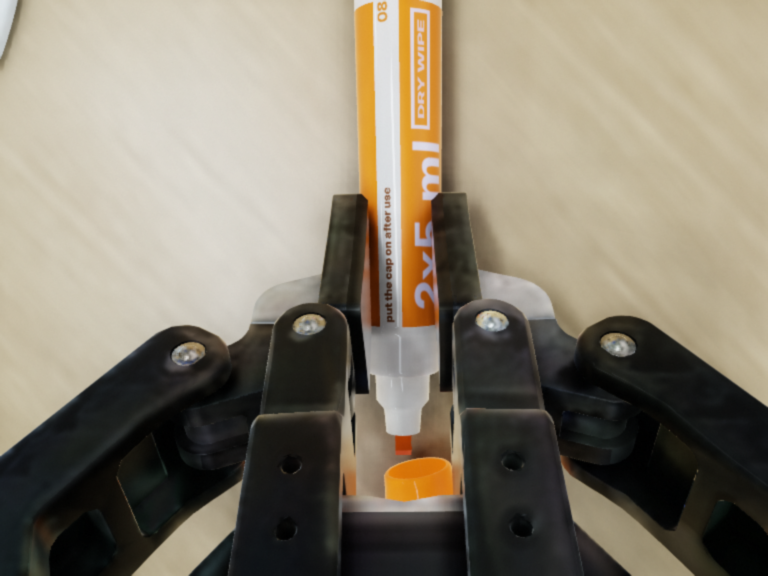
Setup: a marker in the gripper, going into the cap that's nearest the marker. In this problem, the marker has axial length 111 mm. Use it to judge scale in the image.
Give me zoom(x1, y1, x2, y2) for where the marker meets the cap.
zoom(280, 310, 480, 510)
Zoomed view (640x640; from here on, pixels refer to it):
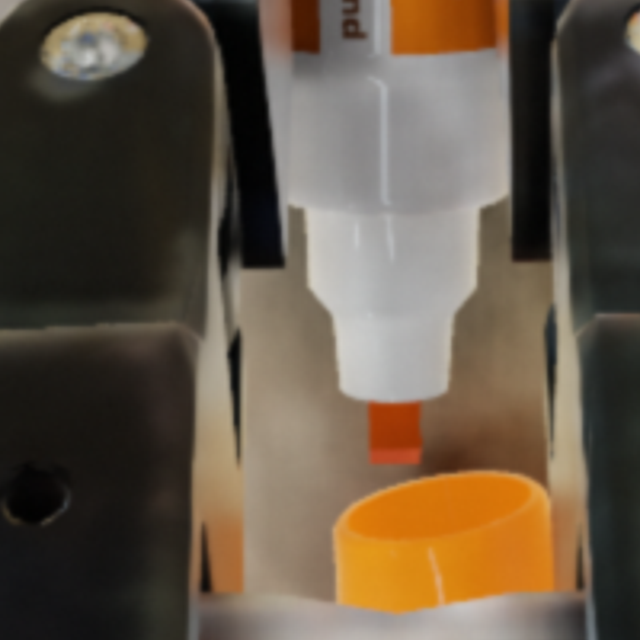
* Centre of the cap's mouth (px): (439, 506)
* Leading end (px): (394, 470)
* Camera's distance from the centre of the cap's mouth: 16.5 cm
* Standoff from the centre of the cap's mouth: 4.0 mm
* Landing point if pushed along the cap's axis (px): (405, 527)

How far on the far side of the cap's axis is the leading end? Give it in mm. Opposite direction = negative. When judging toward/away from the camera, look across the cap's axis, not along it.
-3.1

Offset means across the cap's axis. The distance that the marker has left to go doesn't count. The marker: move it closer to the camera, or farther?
Farther

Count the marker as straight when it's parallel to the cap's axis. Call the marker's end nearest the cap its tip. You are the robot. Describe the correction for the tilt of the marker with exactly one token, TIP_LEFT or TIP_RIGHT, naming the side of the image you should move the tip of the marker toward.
TIP_RIGHT

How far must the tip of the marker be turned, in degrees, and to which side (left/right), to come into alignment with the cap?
9.2 degrees, right
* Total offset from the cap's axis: 4.0 mm
